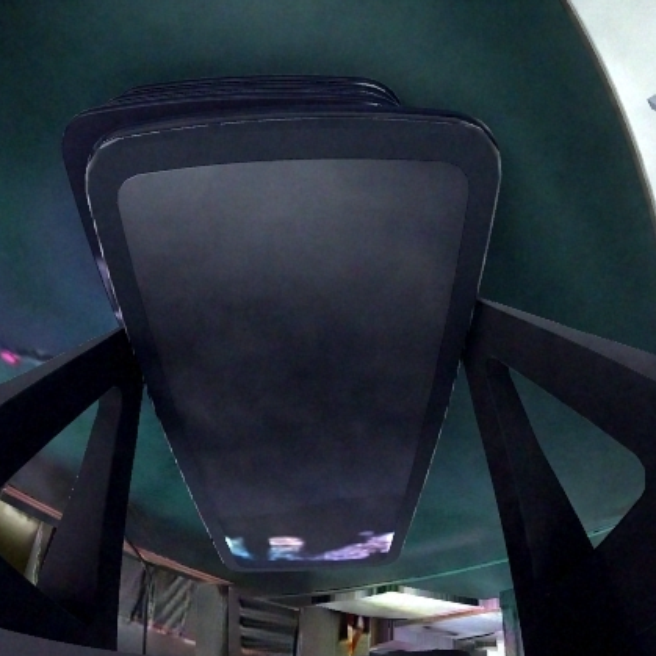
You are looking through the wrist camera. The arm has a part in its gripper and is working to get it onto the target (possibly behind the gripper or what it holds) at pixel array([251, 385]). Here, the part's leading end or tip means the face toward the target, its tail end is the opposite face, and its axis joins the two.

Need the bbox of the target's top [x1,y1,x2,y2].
[48, 102, 427, 505]
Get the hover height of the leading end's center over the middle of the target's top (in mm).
16.3 mm
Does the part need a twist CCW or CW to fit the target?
It needs a 2° twist CW.
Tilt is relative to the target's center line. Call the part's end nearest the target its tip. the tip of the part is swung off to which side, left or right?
left
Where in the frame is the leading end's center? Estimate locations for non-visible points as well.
(304, 434)
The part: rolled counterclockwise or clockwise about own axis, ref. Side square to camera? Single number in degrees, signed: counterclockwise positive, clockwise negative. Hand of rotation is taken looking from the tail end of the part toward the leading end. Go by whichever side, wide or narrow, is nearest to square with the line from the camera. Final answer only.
1
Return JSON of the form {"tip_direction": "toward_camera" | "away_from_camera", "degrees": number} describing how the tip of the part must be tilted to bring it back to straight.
{"tip_direction": "toward_camera", "degrees": 8}
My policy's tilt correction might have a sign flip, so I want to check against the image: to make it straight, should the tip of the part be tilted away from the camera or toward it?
The tip should be tilted toward the camera.
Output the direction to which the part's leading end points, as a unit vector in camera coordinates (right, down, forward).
[-0.06, -0.68, 0.73]
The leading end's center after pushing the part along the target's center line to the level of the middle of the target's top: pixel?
(309, 388)
